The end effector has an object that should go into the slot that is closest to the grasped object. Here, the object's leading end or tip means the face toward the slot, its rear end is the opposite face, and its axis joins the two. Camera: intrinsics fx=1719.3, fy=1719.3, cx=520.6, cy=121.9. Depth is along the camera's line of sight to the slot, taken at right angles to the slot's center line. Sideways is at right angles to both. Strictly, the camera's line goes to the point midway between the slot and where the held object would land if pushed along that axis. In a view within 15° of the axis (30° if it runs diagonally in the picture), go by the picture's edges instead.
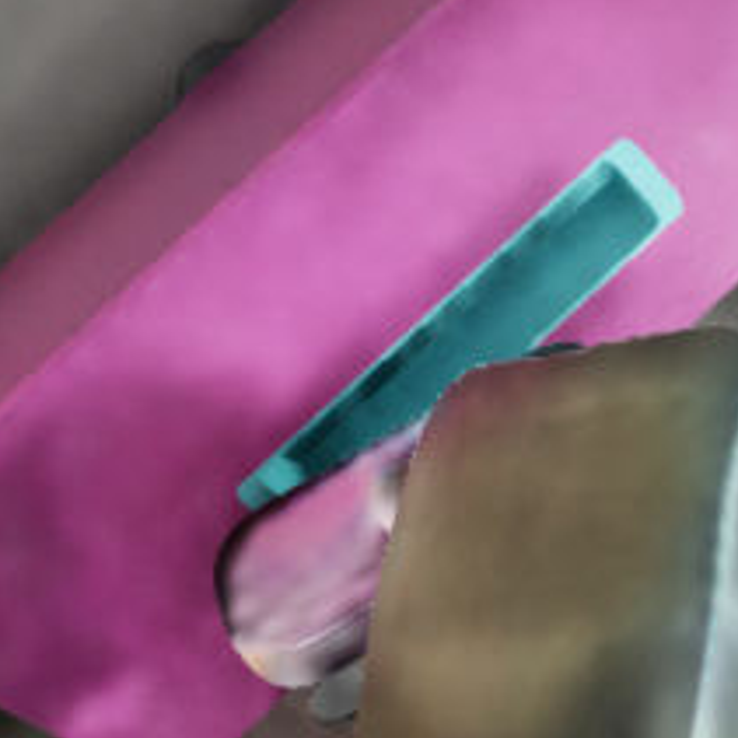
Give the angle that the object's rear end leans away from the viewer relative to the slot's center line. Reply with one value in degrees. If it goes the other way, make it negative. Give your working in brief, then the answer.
Leading end at (403, 446)
10 mm back along its center line: (452, 558)
If it were straight, that would be at (464, 550)
The difference has a component of 0.2 px away from the viewer
At about 11.88 px/mm, that's 0.2 / 11.88 = 0.0 mm
Its rear end leans asin(0.0 / 10) = 0° that way
Answer: 0

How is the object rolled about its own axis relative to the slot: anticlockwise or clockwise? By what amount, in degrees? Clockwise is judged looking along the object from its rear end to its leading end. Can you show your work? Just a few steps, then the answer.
Across its leading end, its midline runs from (226, 549) to (578, 345)
Matched to the slot, that would run from (250, 571) to (559, 320)
So it's rolled about 12° clockwise
Answer: 12° clockwise

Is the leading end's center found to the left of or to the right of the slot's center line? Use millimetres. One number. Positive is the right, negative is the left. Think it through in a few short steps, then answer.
Leading end at (403, 446), slot at (464, 346)
Gap along the axis ≈ 4.3 mm
Pushed straight in, it lands at (379, 406)
Its miss has a component of 103.7 px to the left
Scale that way ≈ 15.61 px/mm
Offset = 103.7 / 15.61 = 6.6 mm
Answer: -6.6

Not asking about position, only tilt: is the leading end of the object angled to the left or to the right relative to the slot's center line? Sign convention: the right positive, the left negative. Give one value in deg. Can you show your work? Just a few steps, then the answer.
Leading end at (403, 446)
10 mm back along its center line: (452, 558)
If it were straight, that would be at (464, 550)
The difference has a component of 14.6 px to the left
At about 17.54 px/mm, that's 14.6 / 17.54 = 0.8 mm
Its rear end leans asin(0.8 / 10) = 5° that way, so its leading end points to the right
Answer: 5
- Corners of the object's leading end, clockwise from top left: (210, 530), (566, 323), (589, 366), (242, 568)
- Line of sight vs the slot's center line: 42°
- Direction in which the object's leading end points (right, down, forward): [-0.34, -0.49, 0.80]
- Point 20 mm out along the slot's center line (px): (602, 546)
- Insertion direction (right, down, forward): [-0.41, -0.45, 0.79]
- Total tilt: 5°
